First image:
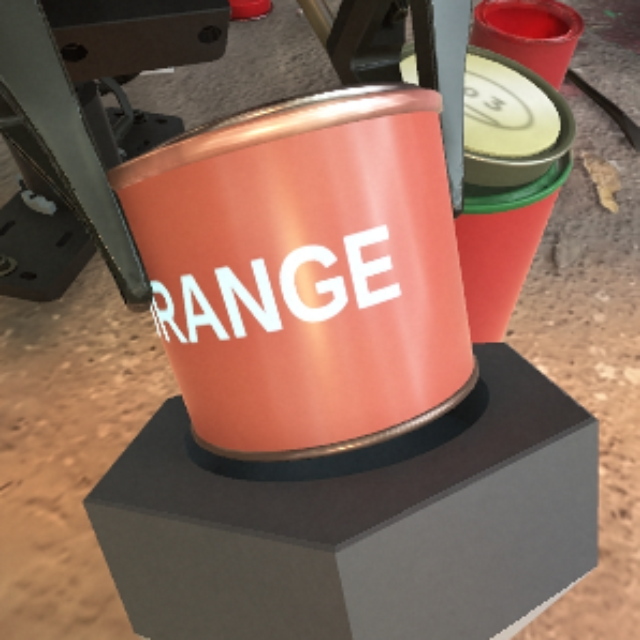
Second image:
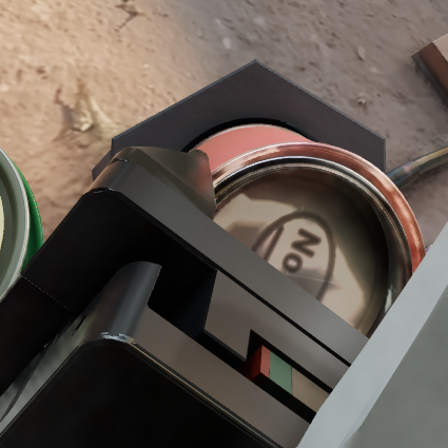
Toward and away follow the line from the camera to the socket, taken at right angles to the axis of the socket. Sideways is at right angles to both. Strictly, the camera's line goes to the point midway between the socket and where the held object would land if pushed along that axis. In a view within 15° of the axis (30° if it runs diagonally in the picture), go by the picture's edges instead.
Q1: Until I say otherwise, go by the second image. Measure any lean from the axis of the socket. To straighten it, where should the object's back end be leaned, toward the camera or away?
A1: It should be leaned toward the camera.
